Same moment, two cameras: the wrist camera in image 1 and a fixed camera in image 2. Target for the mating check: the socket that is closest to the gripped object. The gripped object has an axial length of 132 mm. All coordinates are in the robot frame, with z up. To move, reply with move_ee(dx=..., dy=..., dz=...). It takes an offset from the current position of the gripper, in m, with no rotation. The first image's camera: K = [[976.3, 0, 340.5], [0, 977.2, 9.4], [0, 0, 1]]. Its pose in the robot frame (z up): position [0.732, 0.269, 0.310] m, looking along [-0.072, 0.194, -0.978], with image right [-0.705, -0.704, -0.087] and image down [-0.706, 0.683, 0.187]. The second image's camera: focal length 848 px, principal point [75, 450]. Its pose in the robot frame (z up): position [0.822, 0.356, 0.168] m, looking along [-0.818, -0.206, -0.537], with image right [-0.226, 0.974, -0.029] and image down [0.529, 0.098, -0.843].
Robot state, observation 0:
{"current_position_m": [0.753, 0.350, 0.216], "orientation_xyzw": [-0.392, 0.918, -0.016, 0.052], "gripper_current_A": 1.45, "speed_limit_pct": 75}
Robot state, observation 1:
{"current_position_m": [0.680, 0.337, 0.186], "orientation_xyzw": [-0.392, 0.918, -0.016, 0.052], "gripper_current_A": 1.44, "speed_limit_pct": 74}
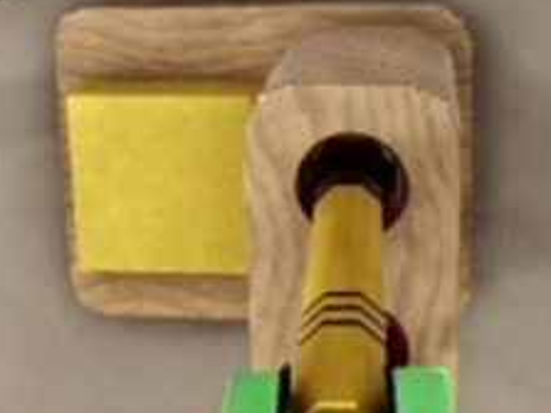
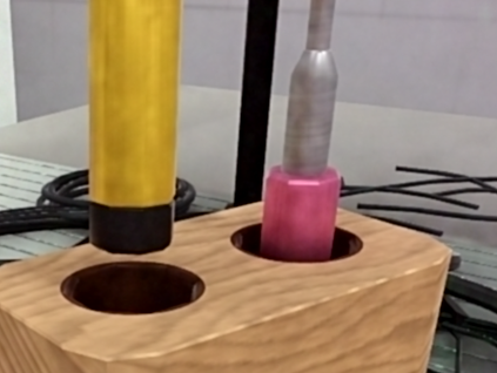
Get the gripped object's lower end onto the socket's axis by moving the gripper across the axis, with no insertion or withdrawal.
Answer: move_ee(dx=0.000, dy=0.000, dz=0.000)
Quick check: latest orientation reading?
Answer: [-0.392, 0.918, -0.016, 0.052]
